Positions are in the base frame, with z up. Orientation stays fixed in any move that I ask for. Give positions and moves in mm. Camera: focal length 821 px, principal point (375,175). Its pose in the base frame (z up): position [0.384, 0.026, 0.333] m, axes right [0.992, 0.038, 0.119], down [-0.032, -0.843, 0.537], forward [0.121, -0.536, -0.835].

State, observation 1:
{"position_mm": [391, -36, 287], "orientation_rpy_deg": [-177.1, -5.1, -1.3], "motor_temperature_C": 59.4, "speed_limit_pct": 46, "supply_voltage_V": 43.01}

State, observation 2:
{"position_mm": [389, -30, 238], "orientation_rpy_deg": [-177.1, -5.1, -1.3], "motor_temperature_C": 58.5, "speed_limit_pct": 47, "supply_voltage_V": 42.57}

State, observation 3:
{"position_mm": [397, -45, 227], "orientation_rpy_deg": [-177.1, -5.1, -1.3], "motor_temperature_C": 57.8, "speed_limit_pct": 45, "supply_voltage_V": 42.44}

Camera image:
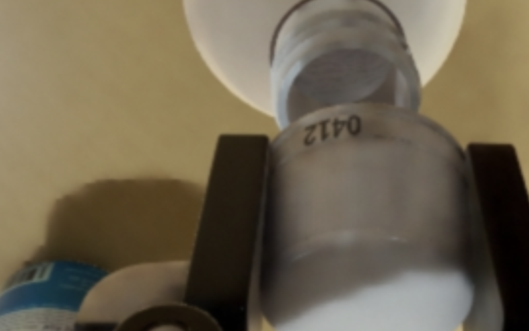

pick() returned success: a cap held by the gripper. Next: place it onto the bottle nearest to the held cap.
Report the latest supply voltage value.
42.44 V

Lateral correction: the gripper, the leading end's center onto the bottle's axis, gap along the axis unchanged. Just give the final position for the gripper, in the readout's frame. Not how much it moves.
[396, -43, 227]
